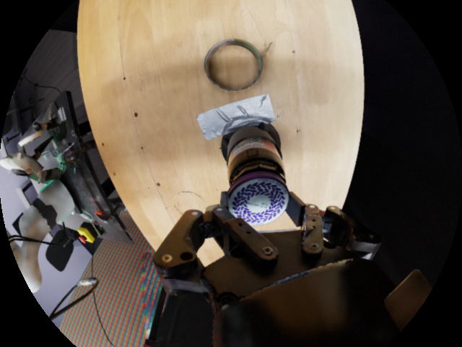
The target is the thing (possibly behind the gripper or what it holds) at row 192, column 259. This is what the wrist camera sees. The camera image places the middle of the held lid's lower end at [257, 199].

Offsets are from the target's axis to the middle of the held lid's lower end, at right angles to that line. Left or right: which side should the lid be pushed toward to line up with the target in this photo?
right
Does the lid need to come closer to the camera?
Yes.
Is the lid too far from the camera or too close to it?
Too far from the camera, by 6 mm.
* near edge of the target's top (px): [255, 167]
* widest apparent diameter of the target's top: 57 px
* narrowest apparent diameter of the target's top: 45 px
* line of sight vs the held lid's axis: 40°
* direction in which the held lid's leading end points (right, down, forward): [-0.02, -0.49, 0.87]
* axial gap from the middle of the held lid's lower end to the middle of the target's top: 3 mm
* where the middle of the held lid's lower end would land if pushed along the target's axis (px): [257, 197]
